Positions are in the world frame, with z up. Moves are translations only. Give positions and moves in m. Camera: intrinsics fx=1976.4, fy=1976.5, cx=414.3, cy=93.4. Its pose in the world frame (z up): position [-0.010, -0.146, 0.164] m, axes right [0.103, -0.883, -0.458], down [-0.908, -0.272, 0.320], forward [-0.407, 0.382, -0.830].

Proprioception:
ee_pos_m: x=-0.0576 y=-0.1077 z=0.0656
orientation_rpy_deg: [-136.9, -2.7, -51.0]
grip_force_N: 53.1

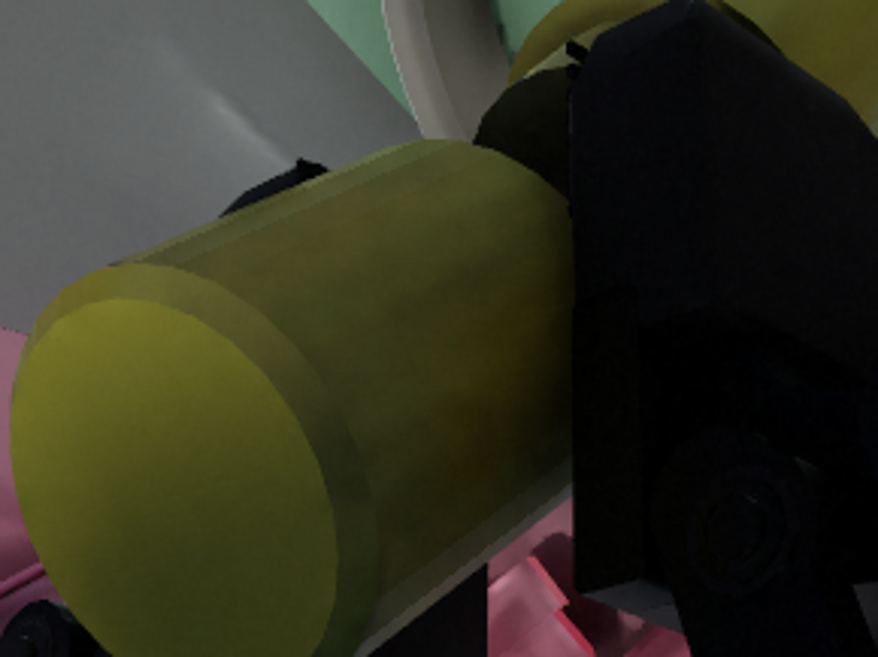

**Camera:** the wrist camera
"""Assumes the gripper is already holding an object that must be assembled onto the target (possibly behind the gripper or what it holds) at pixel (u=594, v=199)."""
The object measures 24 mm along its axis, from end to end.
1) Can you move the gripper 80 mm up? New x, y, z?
x=-0.0576 y=-0.1077 z=0.1456
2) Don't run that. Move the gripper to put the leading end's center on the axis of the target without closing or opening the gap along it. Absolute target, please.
x=-0.0548 y=-0.1094 z=0.0656
